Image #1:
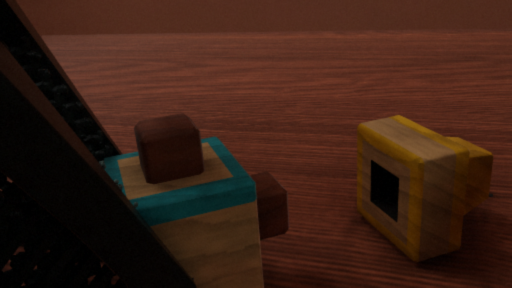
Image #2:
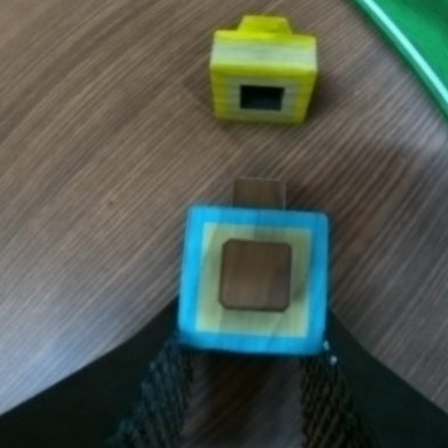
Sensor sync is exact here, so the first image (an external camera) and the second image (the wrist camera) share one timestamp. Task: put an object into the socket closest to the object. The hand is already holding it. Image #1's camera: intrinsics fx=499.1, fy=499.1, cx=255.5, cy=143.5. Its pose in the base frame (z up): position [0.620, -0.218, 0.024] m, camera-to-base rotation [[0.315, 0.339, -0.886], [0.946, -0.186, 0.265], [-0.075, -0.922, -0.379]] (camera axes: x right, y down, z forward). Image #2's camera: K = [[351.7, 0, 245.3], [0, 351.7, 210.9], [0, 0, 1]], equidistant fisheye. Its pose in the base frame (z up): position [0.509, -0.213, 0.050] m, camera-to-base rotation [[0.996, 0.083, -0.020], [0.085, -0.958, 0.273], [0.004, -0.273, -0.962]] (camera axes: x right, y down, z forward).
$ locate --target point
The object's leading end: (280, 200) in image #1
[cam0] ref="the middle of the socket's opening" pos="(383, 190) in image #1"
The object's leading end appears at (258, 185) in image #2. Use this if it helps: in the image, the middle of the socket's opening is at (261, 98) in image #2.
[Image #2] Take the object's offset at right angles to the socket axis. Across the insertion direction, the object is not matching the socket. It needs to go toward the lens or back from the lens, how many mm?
Back from the lens, 5.0 mm.

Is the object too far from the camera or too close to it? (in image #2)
Too close to the camera, by 5.0 mm.

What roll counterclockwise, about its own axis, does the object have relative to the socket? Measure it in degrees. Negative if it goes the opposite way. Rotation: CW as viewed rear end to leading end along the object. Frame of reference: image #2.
0.3

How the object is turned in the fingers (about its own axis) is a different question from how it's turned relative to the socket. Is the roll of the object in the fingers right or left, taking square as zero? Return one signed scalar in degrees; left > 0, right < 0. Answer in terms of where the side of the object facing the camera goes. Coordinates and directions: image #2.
-0.7
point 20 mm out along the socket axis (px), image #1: (321, 206)
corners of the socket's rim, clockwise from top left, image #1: (370, 159), (399, 178), (397, 223), (370, 201)
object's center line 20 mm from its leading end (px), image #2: (254, 258)
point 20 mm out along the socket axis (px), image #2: (258, 153)
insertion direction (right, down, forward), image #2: [0.06, -0.96, 0.27]
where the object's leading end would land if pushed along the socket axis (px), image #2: (263, 89)
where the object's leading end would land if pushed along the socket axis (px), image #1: (384, 175)
